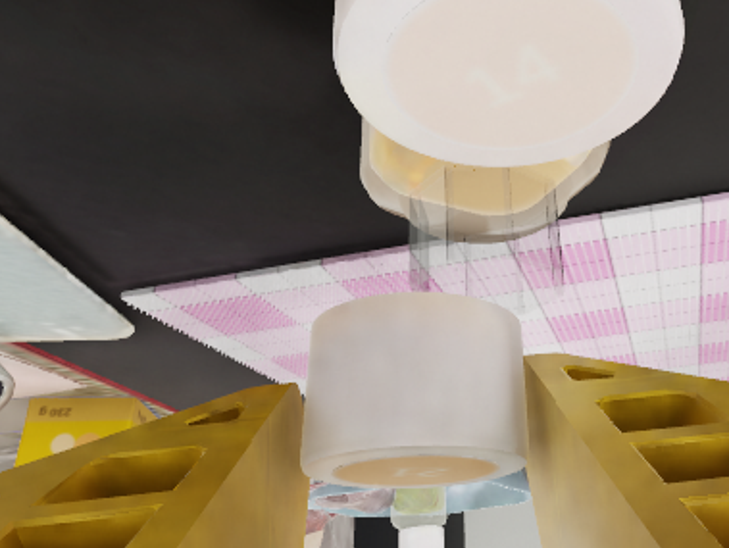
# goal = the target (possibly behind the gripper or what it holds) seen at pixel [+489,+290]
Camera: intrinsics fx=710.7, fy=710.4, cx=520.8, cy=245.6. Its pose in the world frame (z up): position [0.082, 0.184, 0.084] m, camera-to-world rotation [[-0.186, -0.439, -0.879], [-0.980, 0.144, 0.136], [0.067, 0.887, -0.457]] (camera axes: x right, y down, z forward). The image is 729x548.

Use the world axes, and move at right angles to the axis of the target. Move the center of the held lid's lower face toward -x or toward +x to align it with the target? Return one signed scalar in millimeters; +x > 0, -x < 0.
-3.5
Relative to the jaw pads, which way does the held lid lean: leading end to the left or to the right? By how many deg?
4° right
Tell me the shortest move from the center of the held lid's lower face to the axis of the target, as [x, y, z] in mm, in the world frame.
[-3.5, -9.5, 0.0]
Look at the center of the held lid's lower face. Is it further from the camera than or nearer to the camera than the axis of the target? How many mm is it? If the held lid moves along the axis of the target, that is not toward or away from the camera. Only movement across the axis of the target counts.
0.9 mm nearer
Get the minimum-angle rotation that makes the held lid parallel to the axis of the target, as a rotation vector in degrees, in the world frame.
[1, 0, 0]
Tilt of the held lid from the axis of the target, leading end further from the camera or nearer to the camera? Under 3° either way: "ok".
ok
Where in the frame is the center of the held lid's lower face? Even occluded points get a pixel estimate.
(418, 330)
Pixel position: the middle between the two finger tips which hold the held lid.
(417, 409)
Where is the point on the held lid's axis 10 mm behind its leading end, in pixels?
(417, 402)
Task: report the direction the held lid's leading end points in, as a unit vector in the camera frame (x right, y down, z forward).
[-0.06, -0.89, 0.46]
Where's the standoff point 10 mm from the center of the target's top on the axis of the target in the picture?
(492, 356)
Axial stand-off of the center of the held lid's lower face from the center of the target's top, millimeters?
6.2 mm
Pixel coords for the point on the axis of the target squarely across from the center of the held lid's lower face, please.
(491, 330)
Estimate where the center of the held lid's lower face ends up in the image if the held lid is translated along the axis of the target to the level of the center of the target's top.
(418, 289)
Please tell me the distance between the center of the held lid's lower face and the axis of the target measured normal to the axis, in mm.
10.1
